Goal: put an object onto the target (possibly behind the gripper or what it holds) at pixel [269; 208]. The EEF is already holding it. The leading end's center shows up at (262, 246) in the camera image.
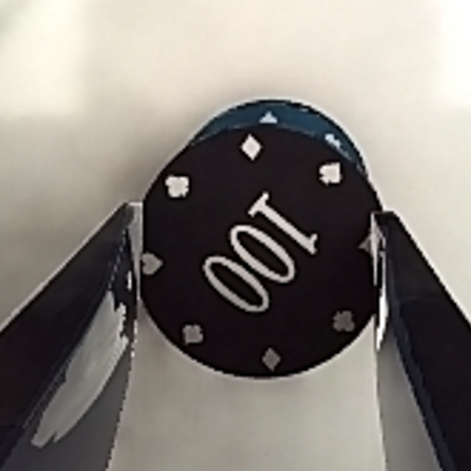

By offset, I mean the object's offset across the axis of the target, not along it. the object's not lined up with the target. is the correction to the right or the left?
to the right

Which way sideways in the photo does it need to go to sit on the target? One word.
right

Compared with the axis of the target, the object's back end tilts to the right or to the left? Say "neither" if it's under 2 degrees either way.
left

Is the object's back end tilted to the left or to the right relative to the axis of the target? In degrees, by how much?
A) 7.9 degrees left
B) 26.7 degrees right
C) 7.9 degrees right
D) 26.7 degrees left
A

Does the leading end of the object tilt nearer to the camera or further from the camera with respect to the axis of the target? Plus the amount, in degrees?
nearer, 2.9 degrees

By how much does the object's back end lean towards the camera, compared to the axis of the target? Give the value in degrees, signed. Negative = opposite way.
-2.9

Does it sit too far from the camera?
No.
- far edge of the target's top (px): (287, 311)
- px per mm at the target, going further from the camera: 5.4
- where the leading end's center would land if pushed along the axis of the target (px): (256, 204)
